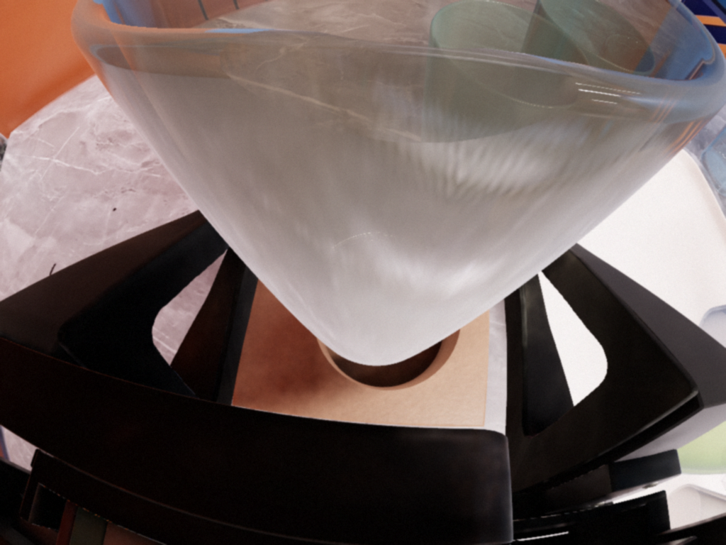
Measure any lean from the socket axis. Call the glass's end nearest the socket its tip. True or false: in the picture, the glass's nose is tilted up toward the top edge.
False
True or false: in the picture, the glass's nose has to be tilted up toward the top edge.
True
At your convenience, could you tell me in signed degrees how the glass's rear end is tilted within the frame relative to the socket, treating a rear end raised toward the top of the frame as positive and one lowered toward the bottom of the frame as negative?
+8.1°
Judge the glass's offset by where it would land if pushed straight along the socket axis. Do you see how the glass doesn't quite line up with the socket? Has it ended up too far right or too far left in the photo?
It's ended up too far left.
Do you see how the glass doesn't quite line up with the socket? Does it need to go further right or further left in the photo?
It needs to go further right.
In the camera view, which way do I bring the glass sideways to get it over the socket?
To the right
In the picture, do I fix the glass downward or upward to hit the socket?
Fix it downward in the picture.
